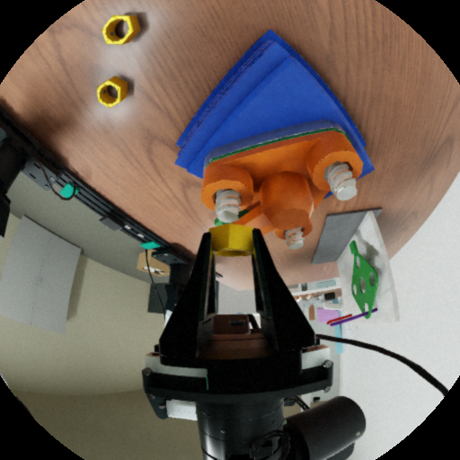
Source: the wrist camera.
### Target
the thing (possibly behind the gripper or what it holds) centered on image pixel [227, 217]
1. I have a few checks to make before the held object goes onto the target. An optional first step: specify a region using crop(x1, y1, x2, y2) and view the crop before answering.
crop(170, 180, 270, 280)
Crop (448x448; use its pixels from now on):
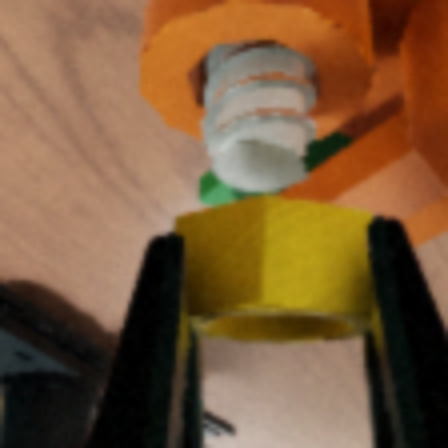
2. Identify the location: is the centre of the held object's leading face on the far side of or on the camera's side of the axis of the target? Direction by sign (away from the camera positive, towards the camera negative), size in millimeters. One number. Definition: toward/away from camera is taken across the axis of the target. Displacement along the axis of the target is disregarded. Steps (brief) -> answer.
Leading end at x=278, y=228, target at x=258, y=168
Gap along the axis ≈ 13.8 mm
Pushed straight on, it lands at x=278, y=155
Its miss has a component of 12.8 px towards the camera
Scale that way ≈ 3.29 px/mm
Offset = 12.8 / 3.29 = 3.9 mm
So: -3.9
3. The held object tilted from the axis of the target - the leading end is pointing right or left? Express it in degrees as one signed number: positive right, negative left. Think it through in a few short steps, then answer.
Leading end at x=278, y=228
10 mm back along its center line: x=277, y=290
If it were straight, that would be at x=278, y=286
The difference has a component of 0.0 px right
At about 6.53 px/mm, that's 0.0 / 6.53 = 0.0 mm
Its back end leans asin(0.0 / 10) = 0° that way
So: 0
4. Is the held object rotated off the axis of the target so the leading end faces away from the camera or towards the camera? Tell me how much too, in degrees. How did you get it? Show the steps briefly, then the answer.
Leading end at x=278, y=228
10 mm back along its center line: x=277, y=290
If it were straight, that would be at x=278, y=286
The difference has a component of 5.7 px away from the camera
At about 2.75 px/mm, that's 5.7 / 2.75 = 2.1 mm
Its back end leans asin(2.1 / 10) = 12° that way, so its leading end points towards the camera
So: Towards, 12°
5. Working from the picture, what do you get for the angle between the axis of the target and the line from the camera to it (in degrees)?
57°
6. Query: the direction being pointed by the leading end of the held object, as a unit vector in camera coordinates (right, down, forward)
[0.01, -0.95, 0.30]
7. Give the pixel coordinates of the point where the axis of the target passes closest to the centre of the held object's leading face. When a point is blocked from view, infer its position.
x=257, y=240
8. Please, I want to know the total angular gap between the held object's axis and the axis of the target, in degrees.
12°
